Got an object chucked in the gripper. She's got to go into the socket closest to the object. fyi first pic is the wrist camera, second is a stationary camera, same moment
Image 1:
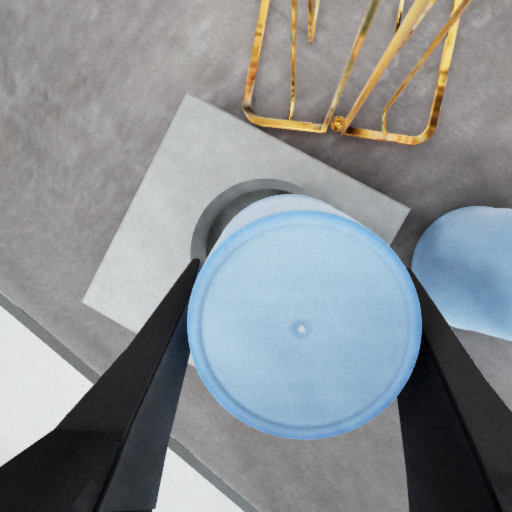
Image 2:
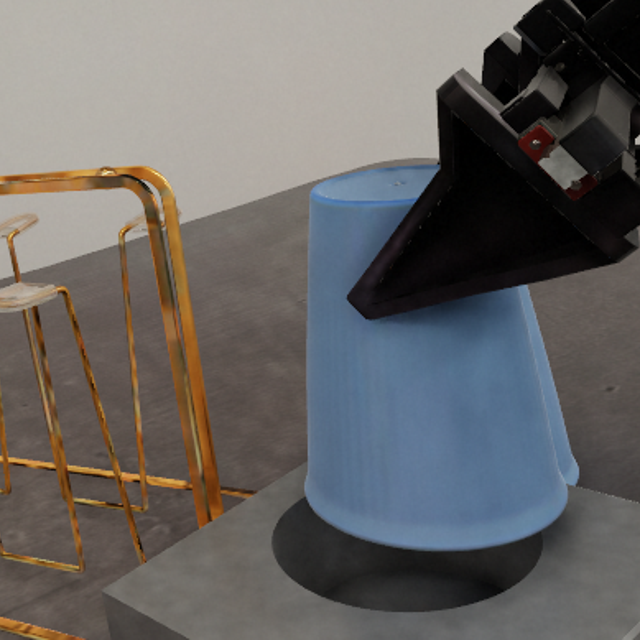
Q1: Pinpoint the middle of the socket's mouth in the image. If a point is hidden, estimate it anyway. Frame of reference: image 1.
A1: (264, 254)
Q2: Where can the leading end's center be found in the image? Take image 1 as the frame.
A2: (288, 272)
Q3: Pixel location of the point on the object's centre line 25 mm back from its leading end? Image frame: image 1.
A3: (290, 279)
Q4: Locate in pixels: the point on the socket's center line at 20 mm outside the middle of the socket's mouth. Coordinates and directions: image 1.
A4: (261, 256)
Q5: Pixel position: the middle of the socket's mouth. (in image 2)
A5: (401, 534)
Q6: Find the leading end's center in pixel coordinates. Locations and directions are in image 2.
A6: (430, 487)
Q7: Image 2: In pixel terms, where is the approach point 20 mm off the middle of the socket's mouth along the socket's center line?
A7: (392, 480)
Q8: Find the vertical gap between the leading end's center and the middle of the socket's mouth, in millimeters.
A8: 10
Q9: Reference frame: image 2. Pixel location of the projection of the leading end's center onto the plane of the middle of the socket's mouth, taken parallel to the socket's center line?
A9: (434, 514)
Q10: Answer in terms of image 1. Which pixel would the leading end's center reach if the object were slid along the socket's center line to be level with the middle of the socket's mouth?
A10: (288, 271)
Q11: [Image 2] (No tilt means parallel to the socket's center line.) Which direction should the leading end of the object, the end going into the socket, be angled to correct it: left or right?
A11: right
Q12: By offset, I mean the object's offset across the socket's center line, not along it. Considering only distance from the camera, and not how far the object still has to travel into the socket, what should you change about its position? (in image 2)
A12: Move it closer to the camera
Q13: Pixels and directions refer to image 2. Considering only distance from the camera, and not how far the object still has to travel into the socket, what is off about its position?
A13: It is too far from the camera
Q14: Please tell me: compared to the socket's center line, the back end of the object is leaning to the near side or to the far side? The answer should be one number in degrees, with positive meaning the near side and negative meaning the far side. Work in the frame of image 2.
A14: -1.2
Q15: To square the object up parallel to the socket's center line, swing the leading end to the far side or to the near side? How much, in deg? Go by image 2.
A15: 1.2 degrees to the far side
